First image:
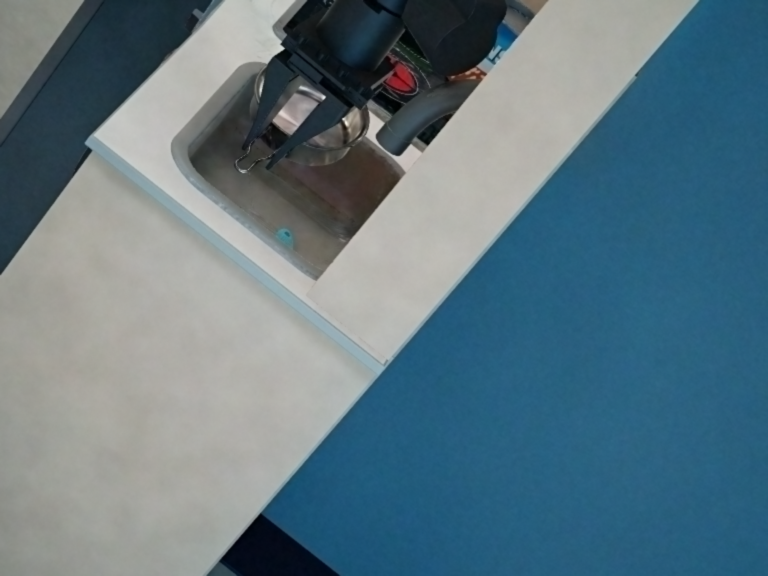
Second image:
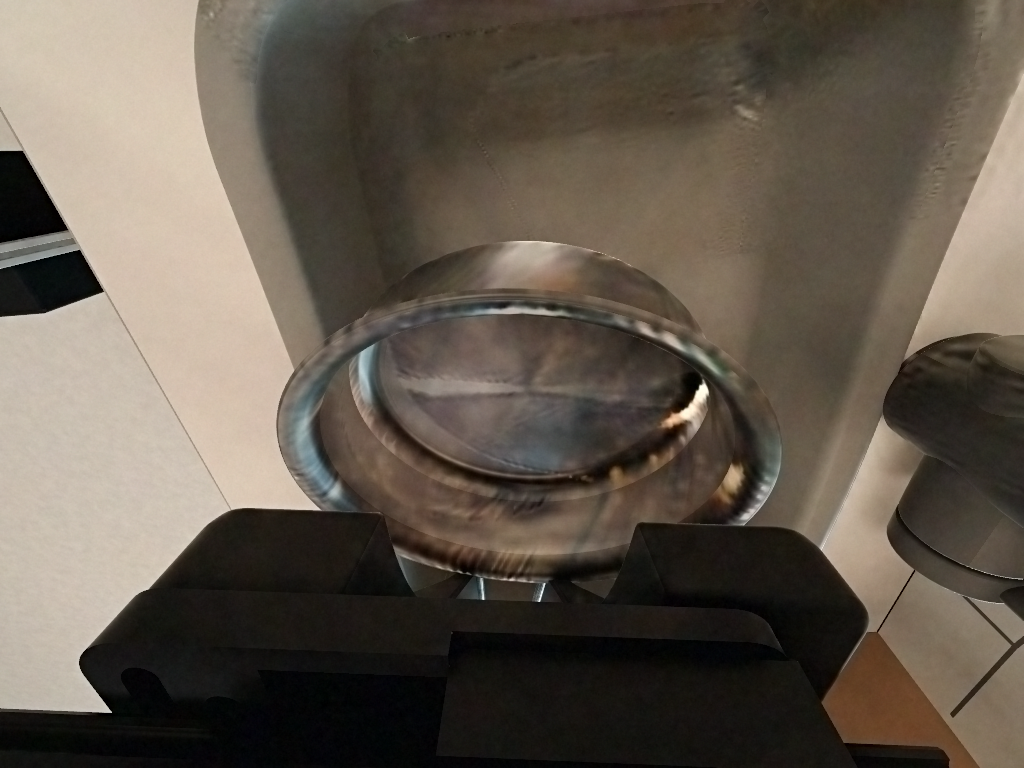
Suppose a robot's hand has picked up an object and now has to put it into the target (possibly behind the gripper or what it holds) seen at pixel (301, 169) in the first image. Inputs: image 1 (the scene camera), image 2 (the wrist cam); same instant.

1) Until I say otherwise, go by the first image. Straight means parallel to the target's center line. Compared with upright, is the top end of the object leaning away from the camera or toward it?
toward
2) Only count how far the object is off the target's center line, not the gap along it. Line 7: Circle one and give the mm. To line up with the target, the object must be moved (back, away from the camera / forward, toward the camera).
Forward, toward the camera, 21.5 mm
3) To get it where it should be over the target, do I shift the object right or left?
right
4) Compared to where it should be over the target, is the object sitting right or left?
left
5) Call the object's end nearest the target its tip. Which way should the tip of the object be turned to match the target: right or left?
Left
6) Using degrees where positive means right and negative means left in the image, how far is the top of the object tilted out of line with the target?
-6°
